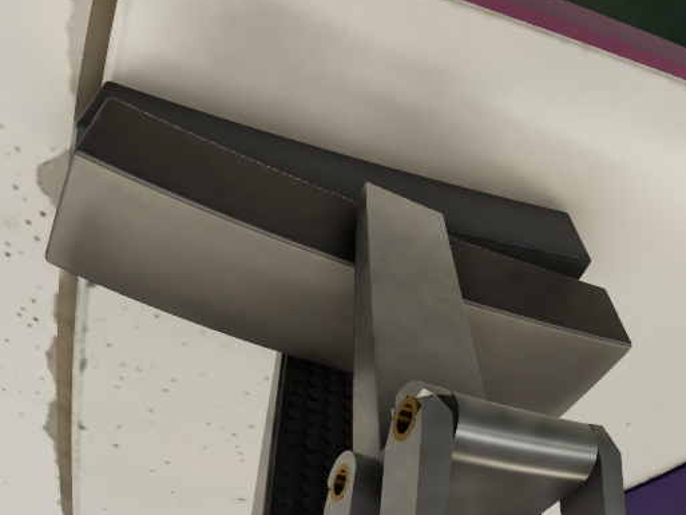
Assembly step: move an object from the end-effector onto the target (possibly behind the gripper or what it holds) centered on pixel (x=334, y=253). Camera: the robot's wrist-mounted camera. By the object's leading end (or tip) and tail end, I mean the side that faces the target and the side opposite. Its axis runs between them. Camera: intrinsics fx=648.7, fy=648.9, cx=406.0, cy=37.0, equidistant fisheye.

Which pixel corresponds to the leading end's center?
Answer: [357, 259]

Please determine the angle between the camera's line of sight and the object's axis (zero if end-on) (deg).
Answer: 42 degrees

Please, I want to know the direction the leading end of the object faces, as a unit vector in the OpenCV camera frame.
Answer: [-0.10, -0.38, 0.92]

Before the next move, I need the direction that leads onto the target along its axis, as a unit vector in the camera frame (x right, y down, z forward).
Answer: [-0.10, -0.38, 0.92]

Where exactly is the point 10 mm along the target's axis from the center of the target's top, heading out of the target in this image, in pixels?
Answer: [334, 278]

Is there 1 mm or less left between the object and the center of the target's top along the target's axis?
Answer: no

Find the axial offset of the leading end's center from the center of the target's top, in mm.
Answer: 4.8 mm

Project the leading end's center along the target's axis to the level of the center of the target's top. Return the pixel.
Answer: [356, 248]

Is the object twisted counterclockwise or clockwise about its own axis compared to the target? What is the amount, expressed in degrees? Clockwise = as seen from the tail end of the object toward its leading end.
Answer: clockwise, 8 degrees

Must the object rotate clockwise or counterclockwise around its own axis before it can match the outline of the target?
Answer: counterclockwise

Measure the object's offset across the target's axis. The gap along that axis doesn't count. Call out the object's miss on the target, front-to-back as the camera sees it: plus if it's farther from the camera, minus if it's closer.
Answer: -1.9 mm

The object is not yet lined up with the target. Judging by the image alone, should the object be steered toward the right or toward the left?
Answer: Toward the left

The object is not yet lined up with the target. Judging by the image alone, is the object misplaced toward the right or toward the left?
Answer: Toward the right

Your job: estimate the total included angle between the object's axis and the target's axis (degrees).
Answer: 0 degrees

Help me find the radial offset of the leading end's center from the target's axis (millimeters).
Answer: 6.4 mm
